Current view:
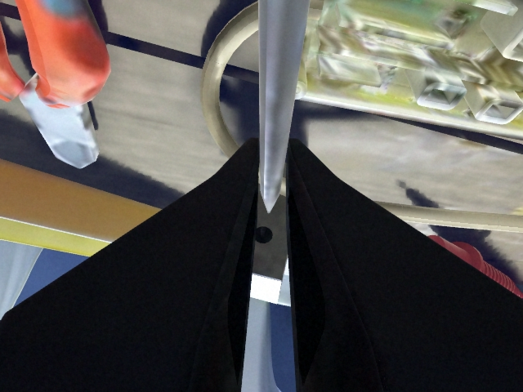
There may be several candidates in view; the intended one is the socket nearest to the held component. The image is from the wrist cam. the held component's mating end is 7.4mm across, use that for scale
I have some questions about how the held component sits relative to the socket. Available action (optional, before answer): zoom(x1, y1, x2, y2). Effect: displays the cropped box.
zoom(210, 130, 330, 250)
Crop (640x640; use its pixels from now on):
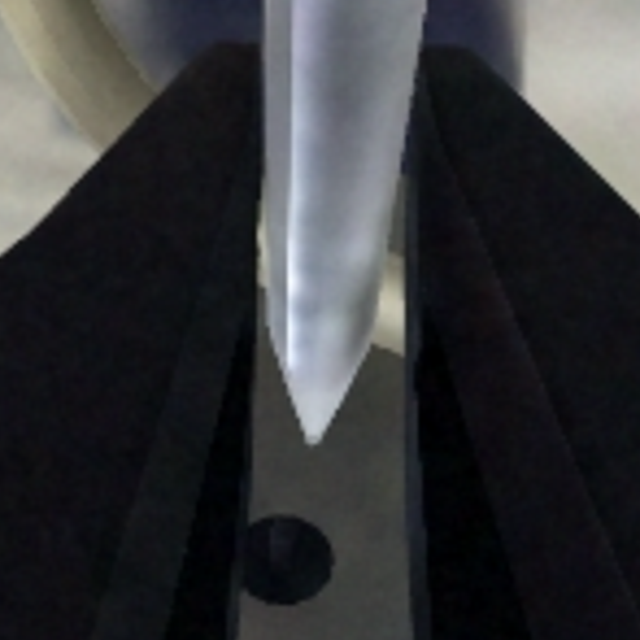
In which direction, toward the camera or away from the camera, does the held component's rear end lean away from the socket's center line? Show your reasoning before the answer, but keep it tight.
Leading end at (313, 438)
30 mm back along its center line: (326, 250)
If it were straight, that would be at (330, 185)
The difference has a component of 60.4 px toward the camera
At about 12.07 px/mm, that's 60.4 / 12.07 = 5.0 mm
Its rear end leans asin(5.0 / 30) = 10° that way, so its leading end points away from the camera
So: Toward
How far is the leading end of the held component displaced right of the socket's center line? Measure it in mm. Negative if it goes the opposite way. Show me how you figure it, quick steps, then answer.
Leading end at (313, 438), socket at (282, 559)
Gap along the axis ≈ 14.7 mm
Pushed straight in, it lands at (306, 532)
Its miss has a component of 22.5 px right
Scale that way ≈ 11.76 px/mm
Offset = 22.5 / 11.76 = 1.9 mm
So: 1.9
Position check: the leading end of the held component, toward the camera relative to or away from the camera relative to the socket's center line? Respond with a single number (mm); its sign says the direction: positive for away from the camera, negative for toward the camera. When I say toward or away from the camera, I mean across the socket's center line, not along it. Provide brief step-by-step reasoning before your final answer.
Leading end at (313, 438), socket at (282, 559)
Gap along the axis ≈ 14.7 mm
Pushed straight in, it lands at (306, 532)
Its miss has a component of 28.8 px away from the camera
Scale that way ≈ 10.32 px/mm
Offset = 28.8 / 10.32 = 2.8 mm
So: 2.8
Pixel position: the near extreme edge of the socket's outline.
(279, 605)
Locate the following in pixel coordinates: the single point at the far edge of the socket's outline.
(285, 514)
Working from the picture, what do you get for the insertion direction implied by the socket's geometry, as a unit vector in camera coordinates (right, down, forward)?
[-0.02, 0.58, 0.81]
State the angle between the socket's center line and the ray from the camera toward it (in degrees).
29°
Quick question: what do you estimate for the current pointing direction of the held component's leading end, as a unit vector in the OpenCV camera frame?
[-0.01, 0.44, 0.90]
